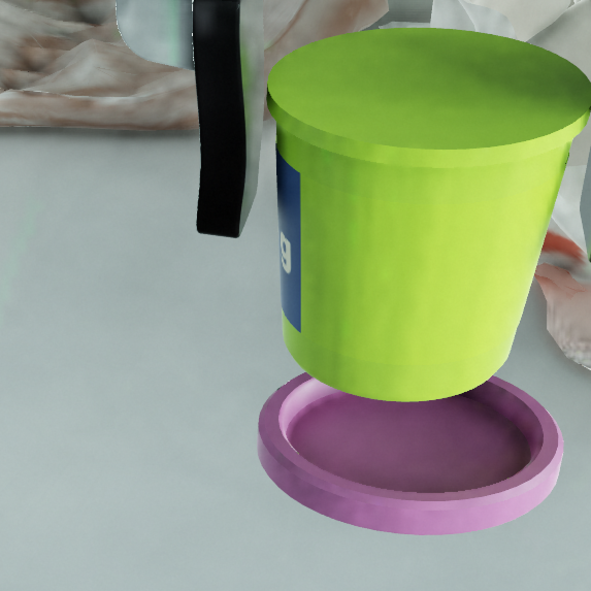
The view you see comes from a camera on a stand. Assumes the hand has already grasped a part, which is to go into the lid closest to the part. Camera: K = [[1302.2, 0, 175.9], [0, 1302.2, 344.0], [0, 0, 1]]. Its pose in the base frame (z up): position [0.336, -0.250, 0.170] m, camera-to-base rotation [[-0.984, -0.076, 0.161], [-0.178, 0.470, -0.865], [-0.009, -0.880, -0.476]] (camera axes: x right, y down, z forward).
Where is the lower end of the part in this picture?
x=394, y=340
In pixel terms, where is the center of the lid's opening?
x=408, y=422
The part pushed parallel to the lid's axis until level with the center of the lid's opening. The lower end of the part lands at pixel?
x=389, y=407
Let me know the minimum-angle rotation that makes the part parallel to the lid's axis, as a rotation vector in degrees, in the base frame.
[6, 0, 0]
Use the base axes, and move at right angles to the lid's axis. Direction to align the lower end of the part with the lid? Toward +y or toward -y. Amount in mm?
4.6 mm +y
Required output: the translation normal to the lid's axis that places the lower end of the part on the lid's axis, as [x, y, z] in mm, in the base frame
[-3.4, 4.6, 0.0]
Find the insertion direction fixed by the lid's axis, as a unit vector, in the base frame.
[0.00, 0.00, -1.00]
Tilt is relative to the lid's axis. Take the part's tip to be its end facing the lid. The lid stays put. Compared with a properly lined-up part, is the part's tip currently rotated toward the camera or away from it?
The tip is rotated 6° away from the camera.
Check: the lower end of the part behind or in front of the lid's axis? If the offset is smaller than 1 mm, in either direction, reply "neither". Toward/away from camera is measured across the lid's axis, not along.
Behind
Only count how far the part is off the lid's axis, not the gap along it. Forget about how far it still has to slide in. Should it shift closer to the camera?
Yes
